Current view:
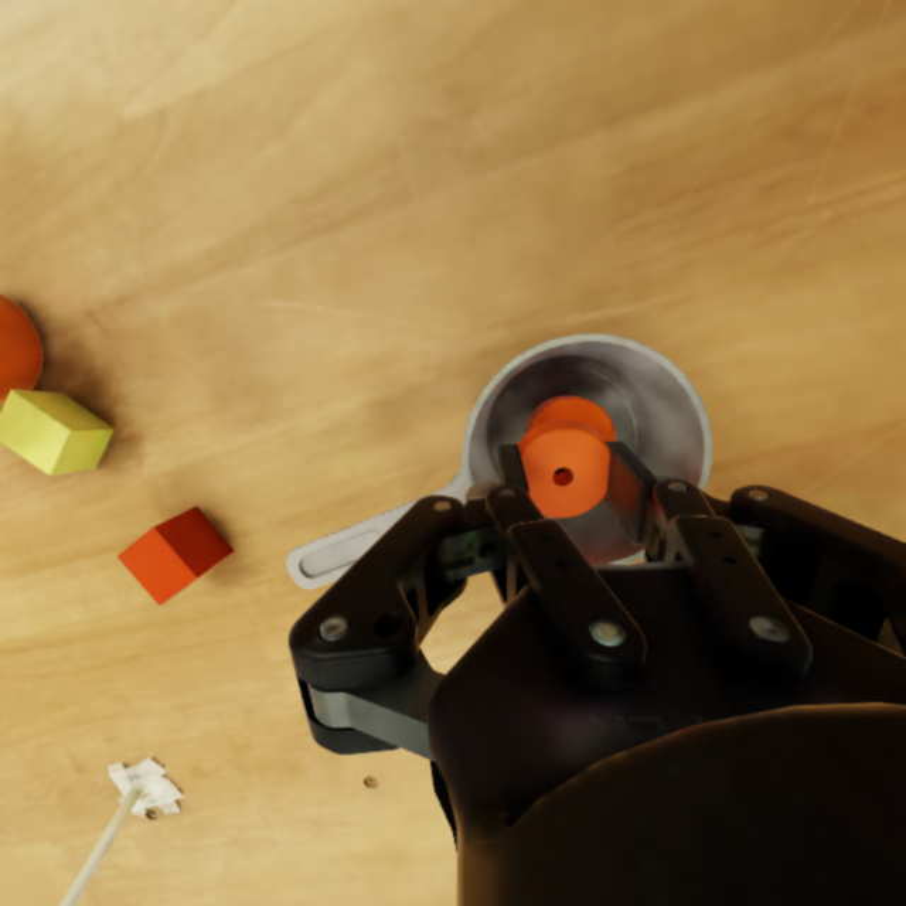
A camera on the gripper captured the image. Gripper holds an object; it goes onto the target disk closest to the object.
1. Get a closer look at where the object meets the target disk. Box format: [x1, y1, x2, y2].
[450, 320, 680, 550]
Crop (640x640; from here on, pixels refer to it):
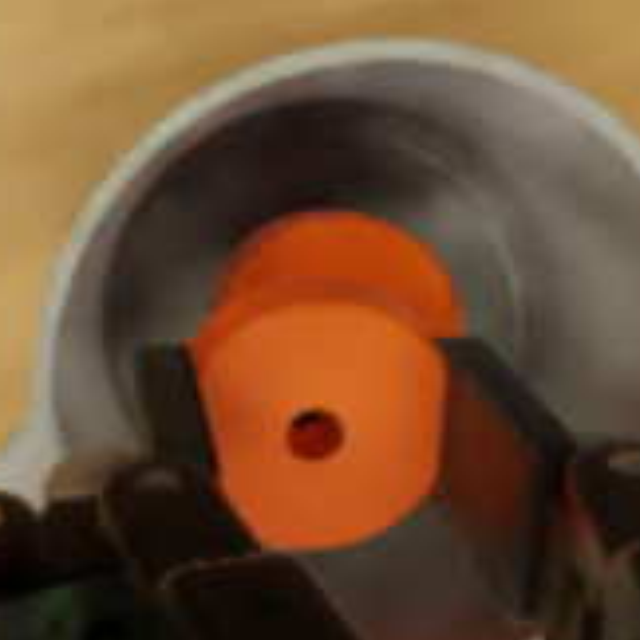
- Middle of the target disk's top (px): x=339, y=334
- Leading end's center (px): x=302, y=399
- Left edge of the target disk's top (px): x=218, y=332
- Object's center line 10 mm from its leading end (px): x=317, y=433
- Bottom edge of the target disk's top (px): x=333, y=449
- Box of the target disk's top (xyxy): [220, 216, 461, 446]
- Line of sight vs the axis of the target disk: 13 degrees
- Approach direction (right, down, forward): [0.11, -0.21, 0.97]
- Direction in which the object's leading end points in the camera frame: [0.01, -0.41, 0.91]
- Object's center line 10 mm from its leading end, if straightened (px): x=311, y=417
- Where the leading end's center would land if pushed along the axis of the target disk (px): x=283, y=362
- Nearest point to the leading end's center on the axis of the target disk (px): x=366, y=367
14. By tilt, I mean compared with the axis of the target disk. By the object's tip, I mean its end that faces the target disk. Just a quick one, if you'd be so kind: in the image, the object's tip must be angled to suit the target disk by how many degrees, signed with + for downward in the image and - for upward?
+12°
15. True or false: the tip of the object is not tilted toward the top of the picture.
False
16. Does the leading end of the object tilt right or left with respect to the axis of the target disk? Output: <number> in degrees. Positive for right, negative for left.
-6
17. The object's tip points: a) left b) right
a
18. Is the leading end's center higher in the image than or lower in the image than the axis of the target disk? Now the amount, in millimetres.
4.7 mm lower
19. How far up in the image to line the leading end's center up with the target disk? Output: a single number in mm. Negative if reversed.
4.7
